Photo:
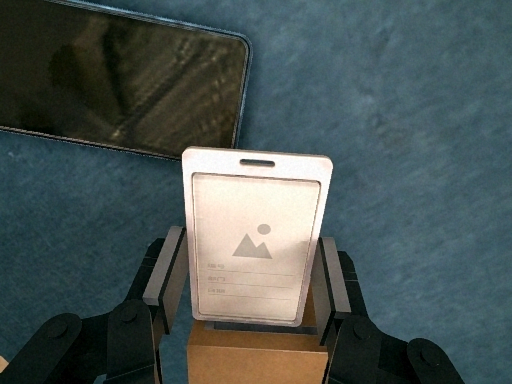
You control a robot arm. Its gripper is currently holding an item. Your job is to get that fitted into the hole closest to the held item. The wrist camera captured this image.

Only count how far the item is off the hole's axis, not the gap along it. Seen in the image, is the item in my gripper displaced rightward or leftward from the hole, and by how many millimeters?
Leftward, 11.6 mm
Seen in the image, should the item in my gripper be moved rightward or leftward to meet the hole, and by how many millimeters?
Rightward, 11.6 mm
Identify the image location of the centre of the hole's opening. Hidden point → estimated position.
[269, 328]
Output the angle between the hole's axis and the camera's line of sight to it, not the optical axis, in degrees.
45
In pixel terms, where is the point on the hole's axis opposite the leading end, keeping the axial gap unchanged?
[269, 325]
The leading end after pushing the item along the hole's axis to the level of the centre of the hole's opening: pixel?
[246, 322]
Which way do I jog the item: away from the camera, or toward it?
toward
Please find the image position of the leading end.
[246, 320]
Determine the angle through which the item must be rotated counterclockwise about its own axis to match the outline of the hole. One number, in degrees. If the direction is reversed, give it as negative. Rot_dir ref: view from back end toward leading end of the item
0
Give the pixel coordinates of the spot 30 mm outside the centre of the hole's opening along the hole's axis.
[272, 279]
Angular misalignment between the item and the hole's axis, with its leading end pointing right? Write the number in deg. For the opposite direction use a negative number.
-2
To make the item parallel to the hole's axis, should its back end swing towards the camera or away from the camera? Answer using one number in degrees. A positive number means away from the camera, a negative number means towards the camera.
9
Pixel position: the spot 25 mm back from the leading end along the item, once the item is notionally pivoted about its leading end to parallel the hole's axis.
[248, 280]
